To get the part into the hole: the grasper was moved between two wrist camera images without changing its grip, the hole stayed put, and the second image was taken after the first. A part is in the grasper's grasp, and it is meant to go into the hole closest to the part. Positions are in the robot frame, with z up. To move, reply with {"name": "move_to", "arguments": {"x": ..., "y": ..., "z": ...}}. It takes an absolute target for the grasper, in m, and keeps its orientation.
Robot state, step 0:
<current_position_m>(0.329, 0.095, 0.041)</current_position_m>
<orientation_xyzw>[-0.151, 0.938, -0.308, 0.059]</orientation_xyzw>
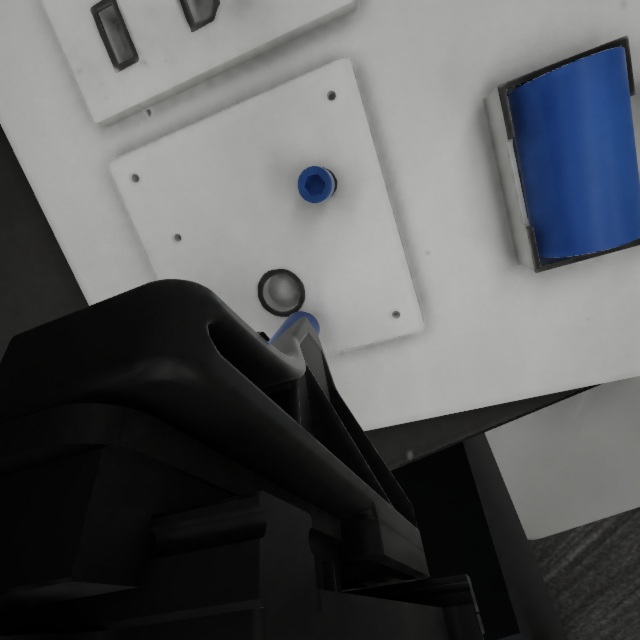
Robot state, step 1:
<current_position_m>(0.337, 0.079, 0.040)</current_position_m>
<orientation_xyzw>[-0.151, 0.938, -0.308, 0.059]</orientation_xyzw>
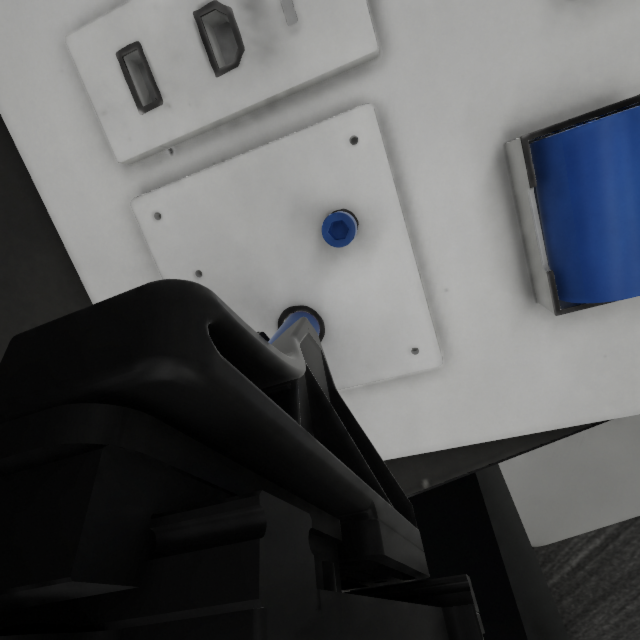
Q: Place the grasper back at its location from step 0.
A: {"name": "move_to", "arguments": {"x": 0.329, "y": 0.095, "z": 0.041}}
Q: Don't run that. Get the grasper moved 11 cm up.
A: {"name": "move_to", "arguments": {"x": 0.337, "y": 0.079, "z": 0.150}}
